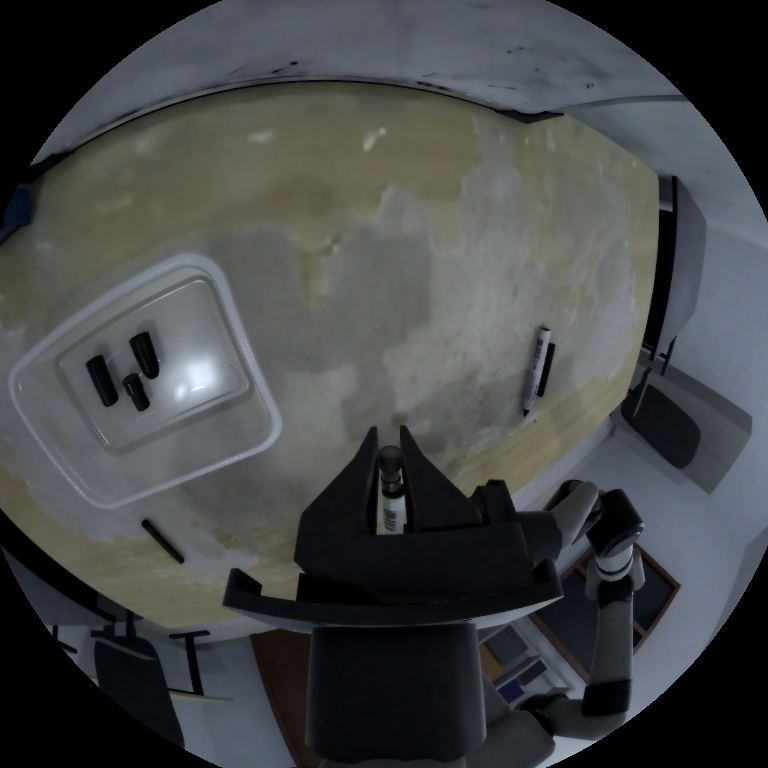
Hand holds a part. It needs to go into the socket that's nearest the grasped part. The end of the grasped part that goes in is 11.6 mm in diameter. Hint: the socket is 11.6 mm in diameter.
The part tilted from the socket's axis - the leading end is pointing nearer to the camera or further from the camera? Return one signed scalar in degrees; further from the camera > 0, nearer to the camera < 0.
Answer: -9
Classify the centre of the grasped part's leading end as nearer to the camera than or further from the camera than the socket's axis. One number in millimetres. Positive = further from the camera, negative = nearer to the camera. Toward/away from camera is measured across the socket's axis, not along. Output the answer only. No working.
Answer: -0.4
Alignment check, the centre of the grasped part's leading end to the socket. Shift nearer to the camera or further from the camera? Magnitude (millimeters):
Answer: 0.4 mm further
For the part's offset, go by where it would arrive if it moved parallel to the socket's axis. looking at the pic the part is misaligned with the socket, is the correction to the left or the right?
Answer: to the right
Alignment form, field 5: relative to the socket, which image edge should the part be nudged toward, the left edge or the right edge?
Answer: Right edge
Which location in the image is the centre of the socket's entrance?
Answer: [393, 489]
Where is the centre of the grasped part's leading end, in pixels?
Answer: [391, 485]
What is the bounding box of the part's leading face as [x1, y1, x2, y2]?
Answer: [381, 479, 400, 491]
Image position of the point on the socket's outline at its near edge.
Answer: [393, 497]
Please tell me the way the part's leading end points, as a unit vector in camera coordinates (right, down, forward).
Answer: [0.03, 0.93, 0.36]
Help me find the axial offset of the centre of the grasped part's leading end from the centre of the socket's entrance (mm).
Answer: 4.7
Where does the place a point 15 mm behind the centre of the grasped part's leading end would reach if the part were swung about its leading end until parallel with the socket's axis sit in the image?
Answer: [390, 467]
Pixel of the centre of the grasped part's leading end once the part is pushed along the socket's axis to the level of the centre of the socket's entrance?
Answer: [391, 490]
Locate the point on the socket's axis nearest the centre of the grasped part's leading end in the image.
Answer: [393, 484]
